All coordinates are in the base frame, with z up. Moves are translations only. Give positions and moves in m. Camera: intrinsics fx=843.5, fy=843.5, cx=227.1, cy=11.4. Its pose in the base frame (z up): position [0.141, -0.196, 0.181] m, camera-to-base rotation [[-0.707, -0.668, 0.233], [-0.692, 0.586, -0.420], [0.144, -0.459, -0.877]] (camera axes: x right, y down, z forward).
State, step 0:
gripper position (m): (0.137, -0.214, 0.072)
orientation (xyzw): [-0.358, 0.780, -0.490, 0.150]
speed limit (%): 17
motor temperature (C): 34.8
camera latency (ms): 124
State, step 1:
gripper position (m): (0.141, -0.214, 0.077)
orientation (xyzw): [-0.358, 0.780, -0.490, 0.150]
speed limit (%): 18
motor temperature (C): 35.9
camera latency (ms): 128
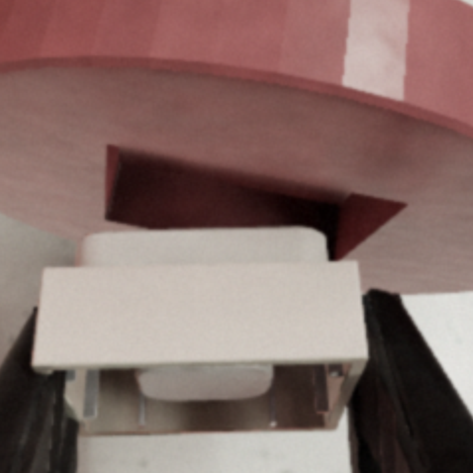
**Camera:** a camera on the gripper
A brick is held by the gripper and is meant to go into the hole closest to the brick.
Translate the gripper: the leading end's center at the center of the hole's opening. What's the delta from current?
(0.002, -0.008, 0.001)

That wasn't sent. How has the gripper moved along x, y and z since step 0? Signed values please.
(0.004, 0.000, 0.005)

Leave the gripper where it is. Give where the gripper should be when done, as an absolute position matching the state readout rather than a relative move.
(0.141, -0.214, 0.077)

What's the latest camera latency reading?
128 ms
